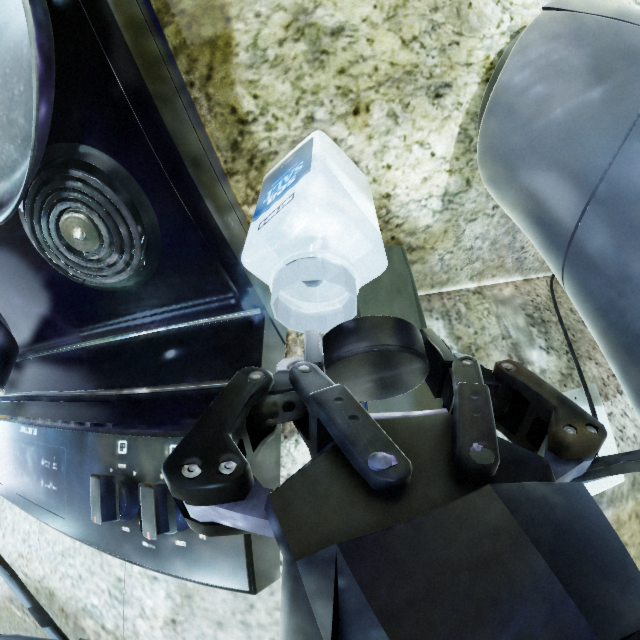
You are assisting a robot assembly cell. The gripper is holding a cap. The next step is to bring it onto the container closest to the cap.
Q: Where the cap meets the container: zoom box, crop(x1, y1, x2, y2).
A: crop(240, 130, 590, 480)
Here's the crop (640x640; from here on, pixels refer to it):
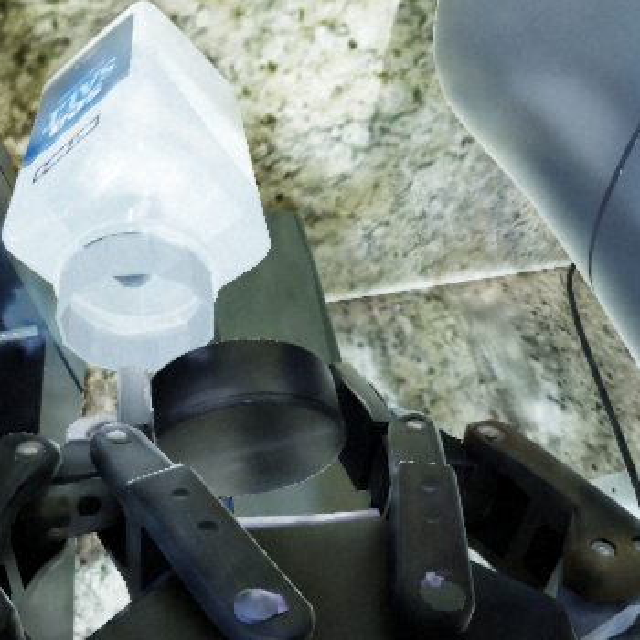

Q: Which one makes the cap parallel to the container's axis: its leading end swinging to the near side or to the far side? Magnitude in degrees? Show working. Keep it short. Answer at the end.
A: If it were straight, the cap would be seen about 57° from end-on
It's seen about 58° from end-on
Its rear end leans 58 - 57 = 1° to the far side, so its leading end points to the near side
So: 1 degree to the far side

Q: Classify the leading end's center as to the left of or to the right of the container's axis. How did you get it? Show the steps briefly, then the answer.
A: Leading end at (239, 398), container at (136, 327)
Gap along the axis ≈ 25.5 mm
Pushed straight on, it lands at (231, 329)
Its miss has a component of 94.9 px right
Scale that way ≈ 3.23 px/mm
Offset = 94.9 / 3.23 = 29.4 mm
So: Right

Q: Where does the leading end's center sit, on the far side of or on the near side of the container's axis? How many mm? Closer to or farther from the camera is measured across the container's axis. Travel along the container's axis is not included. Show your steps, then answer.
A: Leading end at (239, 398), container at (136, 327)
Gap along the axis ≈ 25.5 mm
Pushed straight on, it lands at (231, 329)
Its miss has a component of 7.9 px to the far side
Scale that way ≈ 2.08 px/mm
Offset = 7.9 / 2.08 = 3.8 mm
So: 3.8 mm to the far side

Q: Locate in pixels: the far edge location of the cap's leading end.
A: (235, 443)

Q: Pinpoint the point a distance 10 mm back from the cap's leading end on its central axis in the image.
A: (243, 428)

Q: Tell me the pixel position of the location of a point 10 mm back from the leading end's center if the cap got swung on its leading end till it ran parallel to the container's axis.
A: (243, 428)
